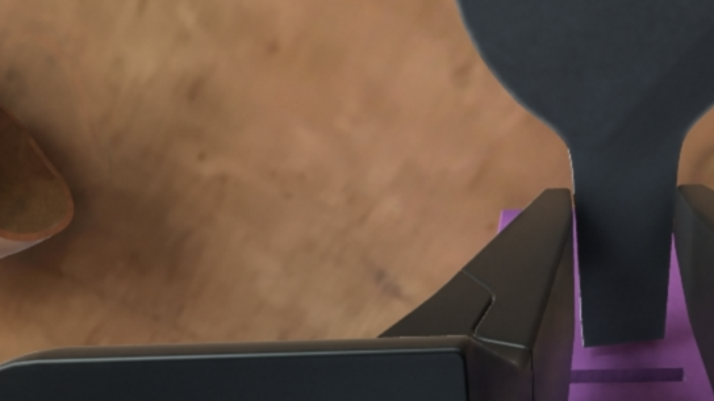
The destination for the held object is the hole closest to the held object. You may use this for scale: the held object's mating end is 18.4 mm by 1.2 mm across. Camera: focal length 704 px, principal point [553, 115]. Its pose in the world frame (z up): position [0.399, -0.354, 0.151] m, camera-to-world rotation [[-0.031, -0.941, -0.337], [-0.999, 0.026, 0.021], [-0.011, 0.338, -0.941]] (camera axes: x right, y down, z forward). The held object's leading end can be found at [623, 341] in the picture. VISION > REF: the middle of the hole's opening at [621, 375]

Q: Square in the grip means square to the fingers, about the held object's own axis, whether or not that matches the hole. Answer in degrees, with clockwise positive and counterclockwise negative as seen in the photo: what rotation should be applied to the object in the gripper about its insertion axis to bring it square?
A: +6.7°
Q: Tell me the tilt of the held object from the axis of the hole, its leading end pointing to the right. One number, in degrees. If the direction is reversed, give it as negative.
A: -0.4
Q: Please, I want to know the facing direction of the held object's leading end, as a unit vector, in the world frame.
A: [-1.00, 0.01, -0.01]
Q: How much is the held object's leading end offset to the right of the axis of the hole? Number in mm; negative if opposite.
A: 0.4
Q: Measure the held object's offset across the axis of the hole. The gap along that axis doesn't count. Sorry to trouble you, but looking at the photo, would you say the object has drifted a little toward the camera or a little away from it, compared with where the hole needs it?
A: away
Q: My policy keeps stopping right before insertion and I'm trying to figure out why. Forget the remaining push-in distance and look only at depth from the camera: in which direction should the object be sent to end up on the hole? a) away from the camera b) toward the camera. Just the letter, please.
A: b
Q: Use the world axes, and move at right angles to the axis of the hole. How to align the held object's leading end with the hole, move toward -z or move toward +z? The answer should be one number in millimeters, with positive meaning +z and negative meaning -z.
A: 6.2
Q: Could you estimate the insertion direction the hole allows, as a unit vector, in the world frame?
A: [-1.00, 0.00, 0.00]
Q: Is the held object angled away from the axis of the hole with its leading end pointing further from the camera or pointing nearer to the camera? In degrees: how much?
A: 0.3 deg further
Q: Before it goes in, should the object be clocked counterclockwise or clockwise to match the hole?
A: clockwise
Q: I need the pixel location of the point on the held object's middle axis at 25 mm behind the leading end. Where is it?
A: [624, 207]
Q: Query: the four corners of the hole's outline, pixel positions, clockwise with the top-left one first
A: [557, 370], [683, 367], [686, 381], [557, 383]
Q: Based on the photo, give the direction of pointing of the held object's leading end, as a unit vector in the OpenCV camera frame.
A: [0.03, 0.94, 0.34]
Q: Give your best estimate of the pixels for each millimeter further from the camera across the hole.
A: 4.3
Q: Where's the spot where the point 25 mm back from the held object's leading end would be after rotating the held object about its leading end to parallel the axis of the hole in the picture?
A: [623, 207]
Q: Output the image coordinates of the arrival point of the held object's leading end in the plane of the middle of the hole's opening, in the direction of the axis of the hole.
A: [623, 350]
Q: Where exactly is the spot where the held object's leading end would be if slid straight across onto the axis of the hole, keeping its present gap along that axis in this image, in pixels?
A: [621, 366]
